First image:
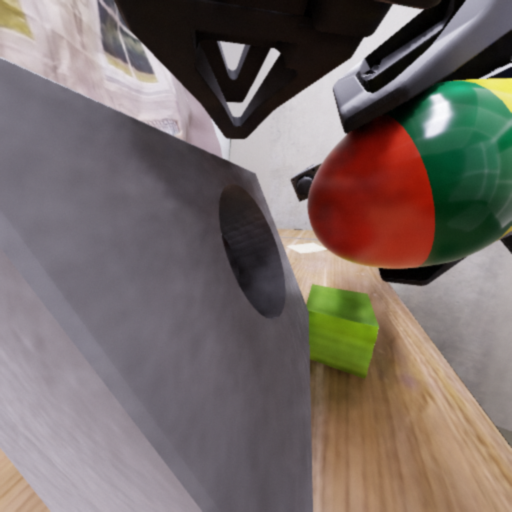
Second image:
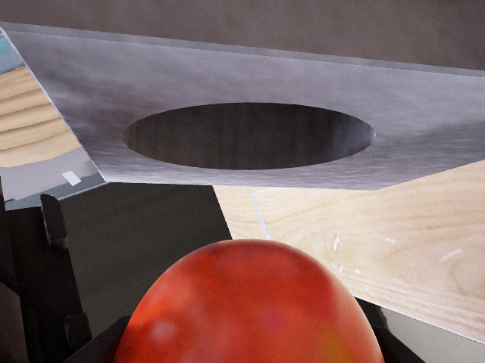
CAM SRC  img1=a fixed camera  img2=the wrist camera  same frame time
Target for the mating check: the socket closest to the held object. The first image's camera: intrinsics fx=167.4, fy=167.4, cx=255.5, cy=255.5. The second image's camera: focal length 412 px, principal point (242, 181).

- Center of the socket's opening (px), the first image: (261, 249)
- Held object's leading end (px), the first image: (310, 224)
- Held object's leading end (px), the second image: (248, 238)
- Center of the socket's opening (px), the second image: (248, 146)
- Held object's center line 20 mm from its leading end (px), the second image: (248, 329)
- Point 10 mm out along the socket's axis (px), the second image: (248, 183)
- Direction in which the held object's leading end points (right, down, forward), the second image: [0.00, -0.98, 0.17]
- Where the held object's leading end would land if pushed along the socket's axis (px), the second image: (248, 136)
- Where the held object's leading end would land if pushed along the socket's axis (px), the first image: (263, 241)

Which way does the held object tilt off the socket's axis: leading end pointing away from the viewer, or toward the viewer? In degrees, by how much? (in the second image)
0 degrees

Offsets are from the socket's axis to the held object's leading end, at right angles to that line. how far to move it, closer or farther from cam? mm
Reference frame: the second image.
farther, 9 mm

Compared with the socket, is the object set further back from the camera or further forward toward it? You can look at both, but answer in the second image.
Further forward

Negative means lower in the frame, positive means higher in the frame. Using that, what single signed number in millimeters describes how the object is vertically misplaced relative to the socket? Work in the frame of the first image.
+3 mm
